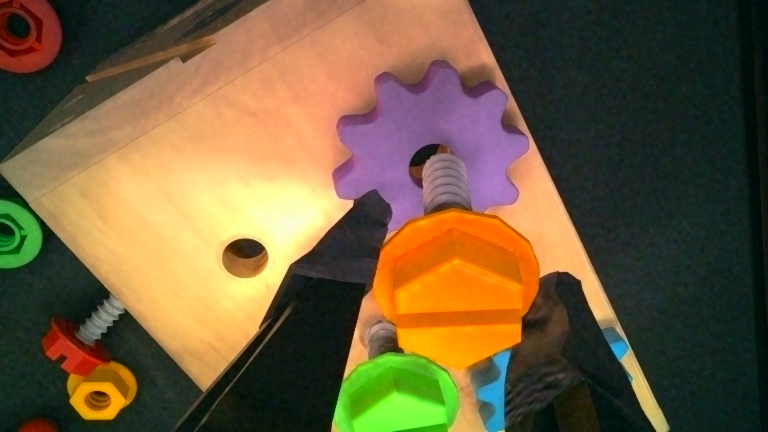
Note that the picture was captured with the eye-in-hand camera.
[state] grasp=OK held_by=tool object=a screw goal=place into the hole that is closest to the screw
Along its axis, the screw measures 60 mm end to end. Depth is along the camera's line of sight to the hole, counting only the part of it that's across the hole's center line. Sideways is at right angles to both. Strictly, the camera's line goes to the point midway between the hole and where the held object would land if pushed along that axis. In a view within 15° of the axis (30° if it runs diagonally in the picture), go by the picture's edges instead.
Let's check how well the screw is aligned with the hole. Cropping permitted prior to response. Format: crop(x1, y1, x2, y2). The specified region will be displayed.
crop(410, 90, 560, 240)
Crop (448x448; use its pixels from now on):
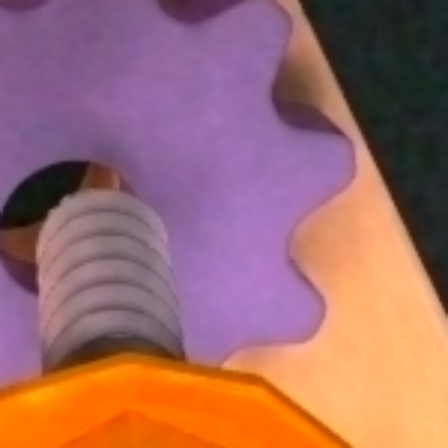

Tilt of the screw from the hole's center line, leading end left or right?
Right

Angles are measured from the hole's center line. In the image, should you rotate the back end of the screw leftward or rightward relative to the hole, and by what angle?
Rightward, 12°

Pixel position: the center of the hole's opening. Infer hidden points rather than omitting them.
x=70, y=231

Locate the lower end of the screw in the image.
x=102, y=240

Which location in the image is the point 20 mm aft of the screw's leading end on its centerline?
x=114, y=360

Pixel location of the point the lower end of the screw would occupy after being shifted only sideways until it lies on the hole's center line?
x=81, y=250

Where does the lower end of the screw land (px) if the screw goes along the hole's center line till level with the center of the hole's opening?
x=90, y=221
